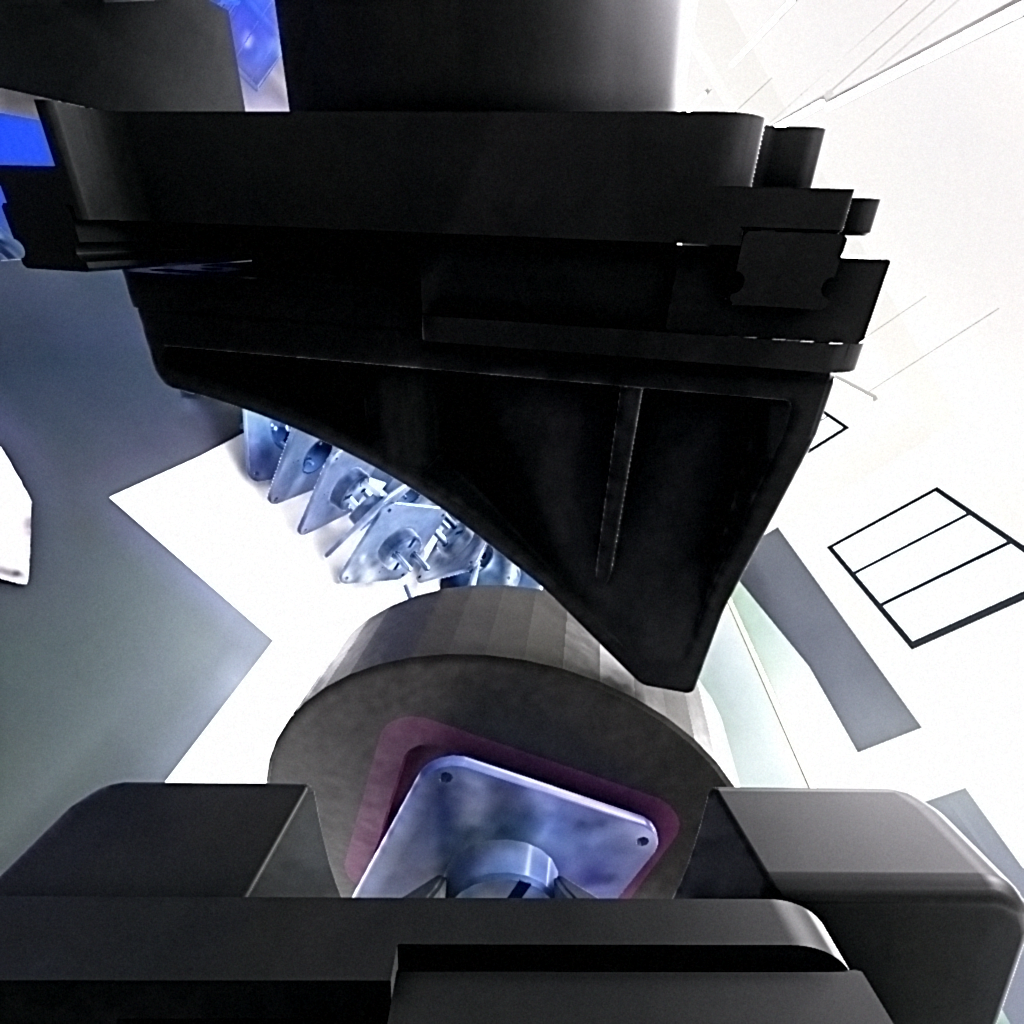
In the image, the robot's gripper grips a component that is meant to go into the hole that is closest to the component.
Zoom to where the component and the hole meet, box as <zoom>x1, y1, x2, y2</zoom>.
<zoom>250, 484, 790, 1024</zoom>
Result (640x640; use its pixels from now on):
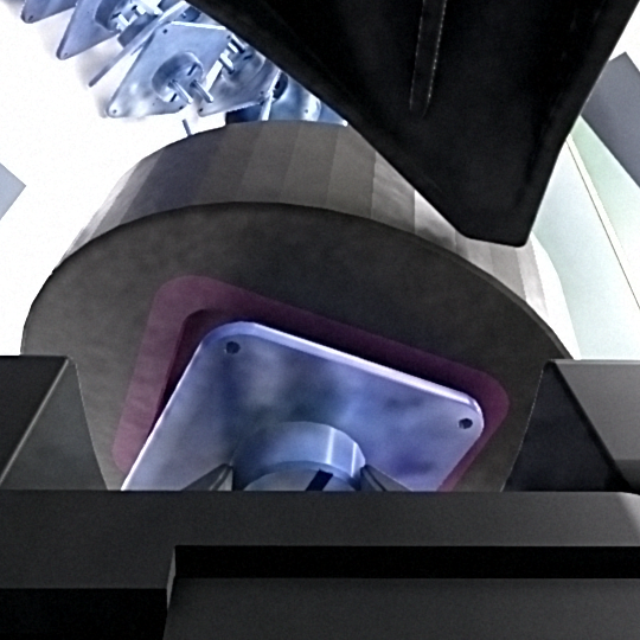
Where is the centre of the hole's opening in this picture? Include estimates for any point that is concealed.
(291,434)
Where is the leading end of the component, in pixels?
(297,455)
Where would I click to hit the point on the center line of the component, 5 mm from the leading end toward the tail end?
(297,477)
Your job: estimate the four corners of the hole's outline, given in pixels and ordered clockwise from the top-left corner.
(190,297), (478,396), (375,547), (137,465)
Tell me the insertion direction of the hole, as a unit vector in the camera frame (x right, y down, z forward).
[0.14, -0.41, 0.90]
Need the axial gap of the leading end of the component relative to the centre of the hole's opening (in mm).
9.8
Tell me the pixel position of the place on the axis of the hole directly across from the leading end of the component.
(284,476)
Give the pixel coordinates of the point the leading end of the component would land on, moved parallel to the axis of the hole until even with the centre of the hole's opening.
(304,413)
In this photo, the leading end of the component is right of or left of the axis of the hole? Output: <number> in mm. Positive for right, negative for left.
2.1
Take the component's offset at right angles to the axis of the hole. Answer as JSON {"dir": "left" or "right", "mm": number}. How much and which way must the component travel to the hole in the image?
{"dir": "left", "mm": 2.1}
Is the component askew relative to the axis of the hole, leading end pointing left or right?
left
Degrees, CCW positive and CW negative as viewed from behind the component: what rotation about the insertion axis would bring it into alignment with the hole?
8°
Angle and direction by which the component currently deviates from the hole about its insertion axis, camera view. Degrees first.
8° clockwise
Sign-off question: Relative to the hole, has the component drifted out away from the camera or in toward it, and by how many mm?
In toward the camera, 8.8 mm
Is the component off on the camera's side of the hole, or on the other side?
the camera's side
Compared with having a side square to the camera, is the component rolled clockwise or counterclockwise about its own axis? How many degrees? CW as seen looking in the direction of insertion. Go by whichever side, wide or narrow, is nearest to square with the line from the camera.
25 degrees clockwise
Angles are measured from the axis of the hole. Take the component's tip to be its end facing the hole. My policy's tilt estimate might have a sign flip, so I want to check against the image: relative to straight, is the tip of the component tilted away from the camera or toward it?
The tip is tilted away from the camera.
